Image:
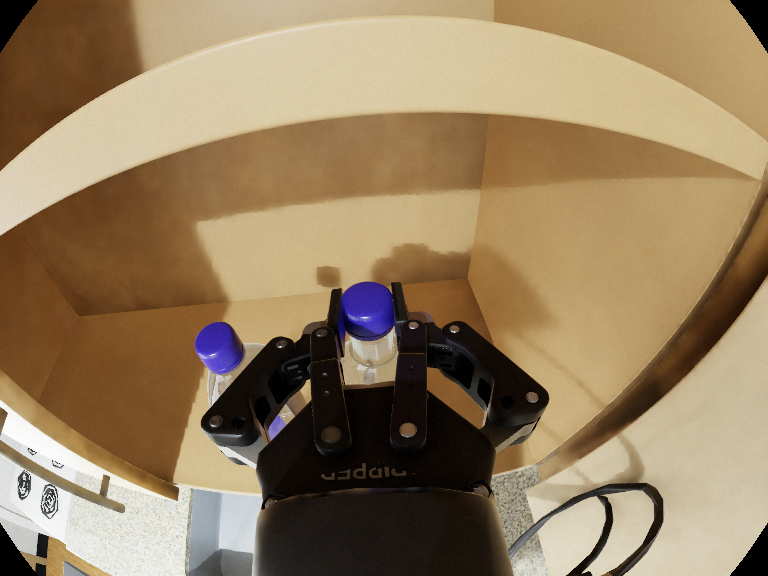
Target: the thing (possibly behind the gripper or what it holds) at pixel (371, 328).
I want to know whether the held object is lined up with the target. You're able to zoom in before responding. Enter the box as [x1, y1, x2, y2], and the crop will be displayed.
[320, 260, 420, 360]
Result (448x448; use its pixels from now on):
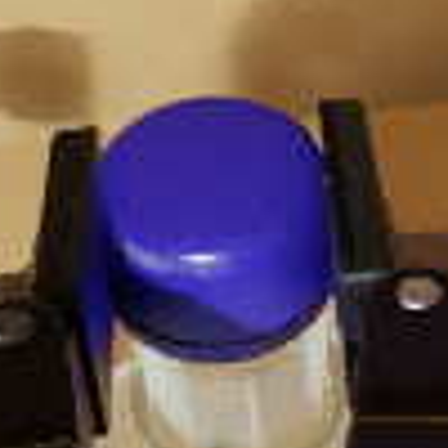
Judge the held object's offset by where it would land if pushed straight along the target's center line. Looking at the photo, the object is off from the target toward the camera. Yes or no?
No
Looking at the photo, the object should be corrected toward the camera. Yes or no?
Yes
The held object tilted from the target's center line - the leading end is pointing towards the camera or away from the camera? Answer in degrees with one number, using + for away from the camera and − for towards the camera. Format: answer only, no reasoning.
0
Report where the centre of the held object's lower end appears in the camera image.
(220, 272)
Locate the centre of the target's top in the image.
(229, 306)
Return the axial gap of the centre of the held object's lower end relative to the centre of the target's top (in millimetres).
1.9 mm
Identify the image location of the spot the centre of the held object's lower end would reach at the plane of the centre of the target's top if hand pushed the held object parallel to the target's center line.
(221, 281)
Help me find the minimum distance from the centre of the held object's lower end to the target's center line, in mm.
4.6 mm
